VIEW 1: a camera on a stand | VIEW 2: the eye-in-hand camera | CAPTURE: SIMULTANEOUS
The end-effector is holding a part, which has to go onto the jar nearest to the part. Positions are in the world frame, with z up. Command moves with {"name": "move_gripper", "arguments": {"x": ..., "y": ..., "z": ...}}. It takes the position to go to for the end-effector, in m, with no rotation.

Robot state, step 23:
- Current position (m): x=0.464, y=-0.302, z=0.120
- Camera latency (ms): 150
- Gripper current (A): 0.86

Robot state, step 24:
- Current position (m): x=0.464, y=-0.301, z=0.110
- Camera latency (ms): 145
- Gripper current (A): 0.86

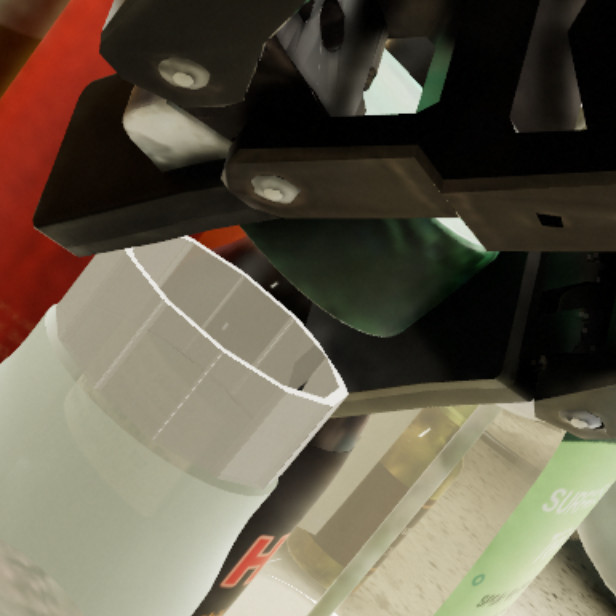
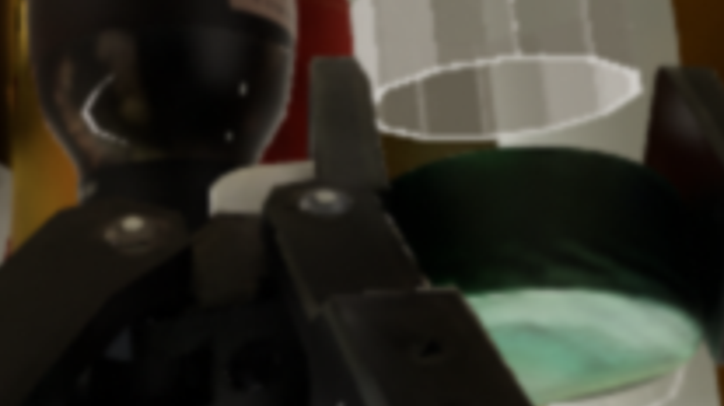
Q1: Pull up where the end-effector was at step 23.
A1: x=0.464, y=-0.302, z=0.120
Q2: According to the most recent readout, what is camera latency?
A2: 145 ms
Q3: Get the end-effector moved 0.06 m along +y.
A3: {"name": "move_gripper", "arguments": {"x": 0.464, "y": -0.241, "z": 0.110}}
